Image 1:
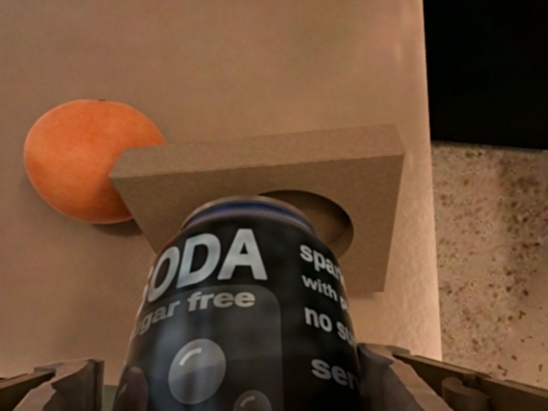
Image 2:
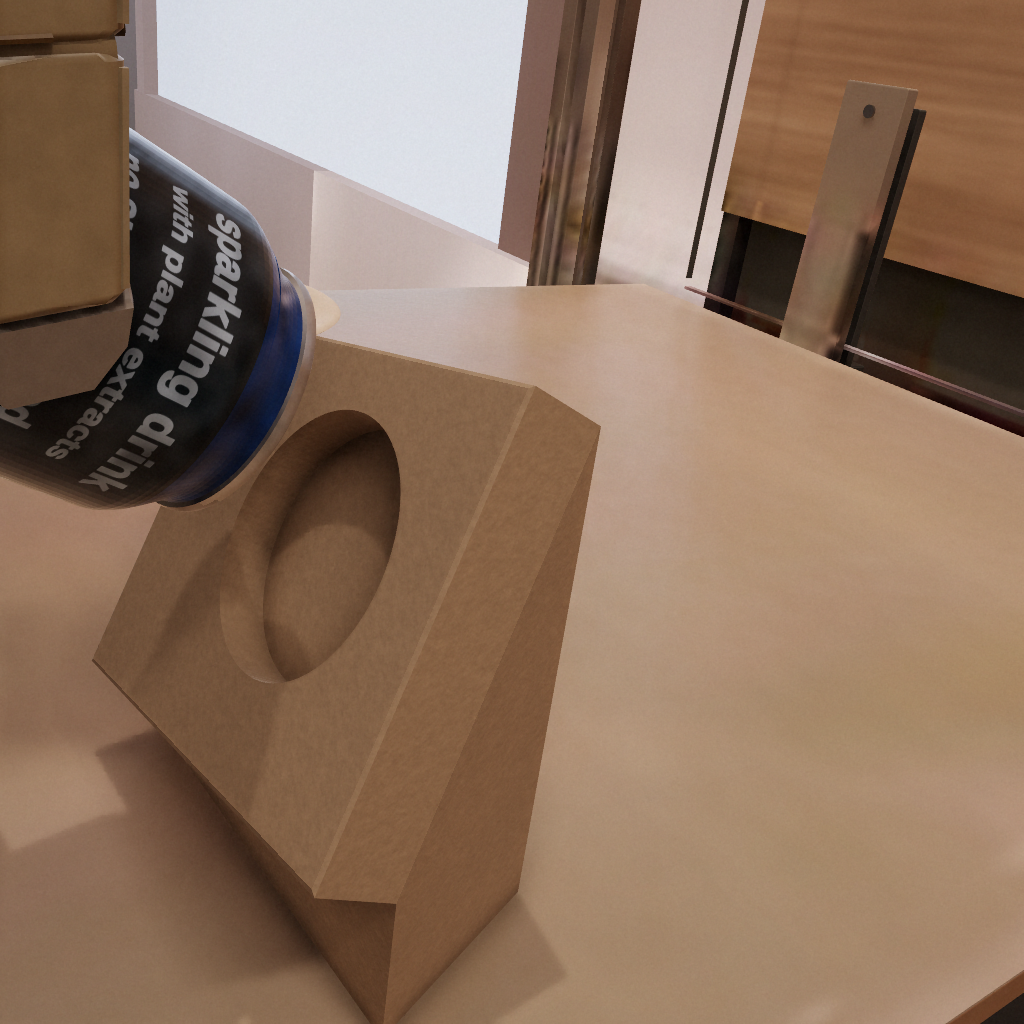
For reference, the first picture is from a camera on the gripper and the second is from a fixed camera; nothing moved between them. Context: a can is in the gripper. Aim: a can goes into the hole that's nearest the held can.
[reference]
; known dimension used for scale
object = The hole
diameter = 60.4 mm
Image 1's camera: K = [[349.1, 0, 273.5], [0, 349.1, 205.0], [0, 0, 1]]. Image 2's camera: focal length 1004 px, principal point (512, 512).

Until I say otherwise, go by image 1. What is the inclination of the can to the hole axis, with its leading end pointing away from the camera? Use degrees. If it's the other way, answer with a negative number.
3
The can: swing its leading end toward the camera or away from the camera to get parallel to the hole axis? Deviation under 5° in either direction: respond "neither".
neither
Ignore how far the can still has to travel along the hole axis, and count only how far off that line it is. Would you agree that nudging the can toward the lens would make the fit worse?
Yes
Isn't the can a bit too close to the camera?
Yes
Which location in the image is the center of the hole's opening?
(289, 236)
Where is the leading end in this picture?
(249, 246)
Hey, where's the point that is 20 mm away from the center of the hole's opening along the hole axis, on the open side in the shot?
(288, 271)
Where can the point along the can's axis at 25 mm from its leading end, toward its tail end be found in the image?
(247, 303)
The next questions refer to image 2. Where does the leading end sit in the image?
(227, 389)
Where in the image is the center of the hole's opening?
(303, 541)
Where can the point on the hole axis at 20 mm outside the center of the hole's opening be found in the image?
(222, 512)
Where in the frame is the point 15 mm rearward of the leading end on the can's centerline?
(165, 356)
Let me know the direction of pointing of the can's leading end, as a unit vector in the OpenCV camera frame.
[0.60, 0.33, 0.73]
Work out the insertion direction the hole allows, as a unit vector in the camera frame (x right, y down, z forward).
[0.66, 0.32, 0.68]
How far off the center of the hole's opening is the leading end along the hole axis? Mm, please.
23.6 mm
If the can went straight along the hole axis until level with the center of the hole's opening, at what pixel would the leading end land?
(317, 431)
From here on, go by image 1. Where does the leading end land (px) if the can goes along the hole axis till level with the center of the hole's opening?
(254, 204)
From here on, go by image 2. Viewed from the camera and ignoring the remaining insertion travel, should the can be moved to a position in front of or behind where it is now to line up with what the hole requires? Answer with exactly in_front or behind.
in_front
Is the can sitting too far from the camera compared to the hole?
Yes
